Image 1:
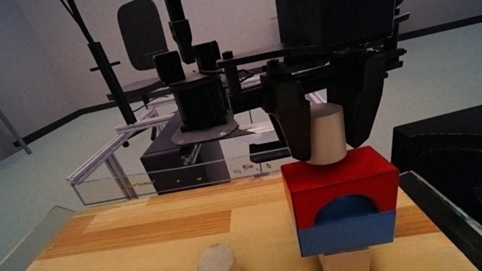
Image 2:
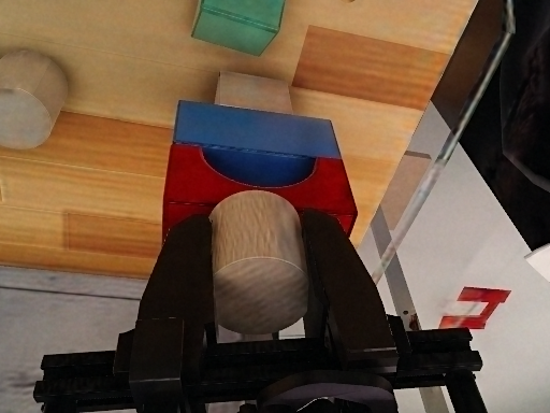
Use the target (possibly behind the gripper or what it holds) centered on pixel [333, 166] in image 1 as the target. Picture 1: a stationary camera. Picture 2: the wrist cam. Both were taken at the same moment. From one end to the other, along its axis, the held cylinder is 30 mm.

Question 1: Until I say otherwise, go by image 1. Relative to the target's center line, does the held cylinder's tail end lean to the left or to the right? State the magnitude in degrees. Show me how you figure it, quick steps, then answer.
Leading end at [322, 153]
20 mm back along its center line: [318, 124]
If it were straight, that would be at [320, 125]
The difference has a component of 1.5 px to the left
At about 1.76 px/mm, that's 1.5 / 1.76 = 0.9 mm
Its tail end leans asin(0.9 / 20) = 3° that way, so its leading end points to the right
So: Left, 3°
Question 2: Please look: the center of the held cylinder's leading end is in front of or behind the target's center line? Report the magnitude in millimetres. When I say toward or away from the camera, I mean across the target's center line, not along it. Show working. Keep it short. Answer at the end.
Image 1: leading end at [322, 153], target at [333, 166]
Image 2: leading end at [253, 227], target at [257, 241]
Let g be the gap along the axis, d the offset away from image 1's camera, and s the offset to the right in image 1
s ≈ -6.0 mm
In image 1 it looks 8.2 mm out along the axis: 0.81 g + 0.59 d + 0.01 s = 8.2
In image 2 it looks -4.1 mm out along the axis: 0.71 g - 0.6 d + 0.36 s = -4.1
Solving: g = 4.2 mm, d = 8.2 mm
So: Behind, 8.2 mm
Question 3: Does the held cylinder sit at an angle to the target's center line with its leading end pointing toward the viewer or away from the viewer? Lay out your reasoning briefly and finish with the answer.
Leading end at [322, 153]
20 mm back along its center line: [318, 124]
If it were straight, that would be at [320, 125]
The difference has a component of 1.2 px away from the viewer
At about 0.73 px/mm, that's 1.2 / 0.73 = 1.6 mm
Its tail end leans asin(1.6 / 20) = 5° that way, so its leading end points toward the viewer
So: Toward
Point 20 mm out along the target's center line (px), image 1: [332, 138]
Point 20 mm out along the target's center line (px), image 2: [260, 290]
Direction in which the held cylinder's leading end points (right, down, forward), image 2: [-0.08, -0.59, 0.81]
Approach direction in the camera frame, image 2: [-0.07, -0.66, 0.75]
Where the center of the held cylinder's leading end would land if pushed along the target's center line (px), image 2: [253, 218]
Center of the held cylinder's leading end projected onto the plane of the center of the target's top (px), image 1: [322, 159]
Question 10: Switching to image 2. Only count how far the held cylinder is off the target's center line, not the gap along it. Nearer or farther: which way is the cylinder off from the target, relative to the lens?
Nearer
